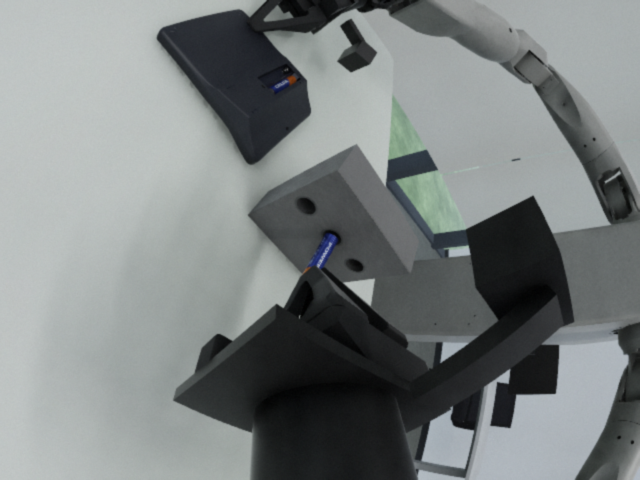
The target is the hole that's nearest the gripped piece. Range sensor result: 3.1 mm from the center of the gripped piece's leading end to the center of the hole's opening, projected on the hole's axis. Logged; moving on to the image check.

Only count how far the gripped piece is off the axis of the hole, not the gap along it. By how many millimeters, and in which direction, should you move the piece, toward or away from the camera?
6 mm away from the camera
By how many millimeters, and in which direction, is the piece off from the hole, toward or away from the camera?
6 mm toward the camera
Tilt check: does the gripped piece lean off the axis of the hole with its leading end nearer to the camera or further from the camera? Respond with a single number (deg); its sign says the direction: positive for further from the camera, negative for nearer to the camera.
-19
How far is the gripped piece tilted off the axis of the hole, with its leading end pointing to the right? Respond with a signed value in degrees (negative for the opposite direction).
0
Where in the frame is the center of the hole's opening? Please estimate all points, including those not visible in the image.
(331, 237)
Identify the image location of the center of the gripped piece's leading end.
(332, 236)
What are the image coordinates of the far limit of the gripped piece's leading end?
(331, 238)
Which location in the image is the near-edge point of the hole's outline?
(334, 232)
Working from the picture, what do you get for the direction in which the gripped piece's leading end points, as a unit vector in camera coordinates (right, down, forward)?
[0.47, -0.83, 0.31]
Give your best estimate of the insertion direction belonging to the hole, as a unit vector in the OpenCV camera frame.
[0.40, -0.69, 0.60]
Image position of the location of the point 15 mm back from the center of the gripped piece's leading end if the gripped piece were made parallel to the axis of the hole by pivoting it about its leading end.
(324, 251)
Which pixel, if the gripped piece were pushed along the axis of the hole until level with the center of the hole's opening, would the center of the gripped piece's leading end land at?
(333, 233)
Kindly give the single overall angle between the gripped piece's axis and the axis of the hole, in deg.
19
